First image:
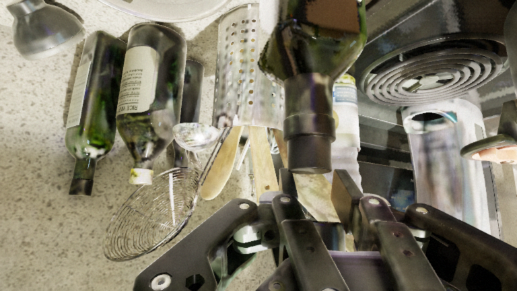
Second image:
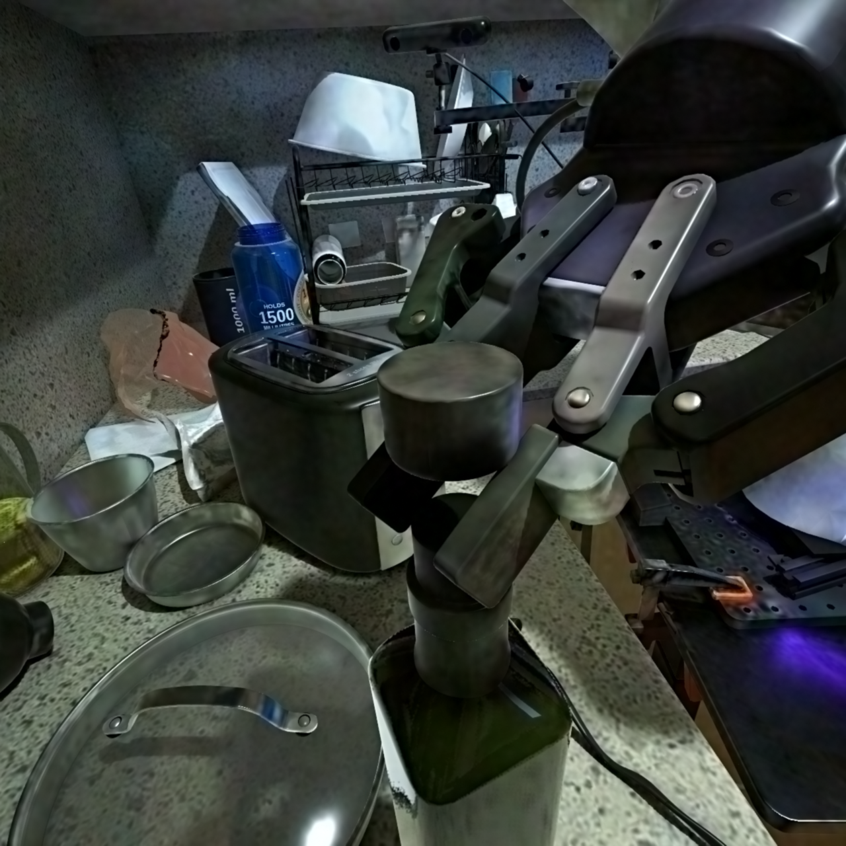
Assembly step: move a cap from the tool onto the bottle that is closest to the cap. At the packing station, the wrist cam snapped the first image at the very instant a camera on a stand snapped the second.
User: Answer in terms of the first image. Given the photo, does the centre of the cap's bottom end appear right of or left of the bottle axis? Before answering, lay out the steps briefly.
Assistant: Leading end at [316, 221], bottle at [309, 171]
Gap along the axis ≈ 27.2 mm
Pushed straight on, it lands at [314, 172]
Its miss has a component of 5.3 px right
Scale that way ≈ 1.79 px/mm
Offset = 5.3 / 1.79 = 3.0 mm
So: right
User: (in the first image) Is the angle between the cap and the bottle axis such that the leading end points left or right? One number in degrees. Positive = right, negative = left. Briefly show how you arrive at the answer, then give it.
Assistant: Leading end at [316, 221]
10 mm back along its center line: [316, 240]
If it were straight, that would be at [316, 240]
The difference has a component of 0.1 px left
At about 1.88 px/mm, that's 0.1 / 1.88 = 0.1 mm
Its back end leans asin(0.1 / 10) = 1° that way, so its leading end points right
So: +1
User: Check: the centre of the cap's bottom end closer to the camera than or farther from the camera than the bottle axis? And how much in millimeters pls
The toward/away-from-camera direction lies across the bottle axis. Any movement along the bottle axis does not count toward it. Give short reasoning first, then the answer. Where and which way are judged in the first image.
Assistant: The first image: leading end at [316, 221], bottle at [309, 171]
The second image: leading end at [452, 443], bottle at [457, 520]
Let g be the gap along the axis, d the offset away from the first image's camera, and s the offset to the right in the first image
s ≈ 3.0 mm
In the first image it looks 27.6 mm out along the axis: 0.99 g + 0.15 d = 27.6
In the second image it looks 16.9 mm out along the axis: 0.75 g - 0.52 d - 0.4 s = 16.9
Solving: g = 27.2 mm, d = 4.4 mm
So: 4.4 mm farther
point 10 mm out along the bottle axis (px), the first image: [309, 189]
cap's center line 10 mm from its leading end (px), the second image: [450, 404]
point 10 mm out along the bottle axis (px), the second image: [456, 489]
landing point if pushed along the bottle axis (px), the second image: [456, 534]
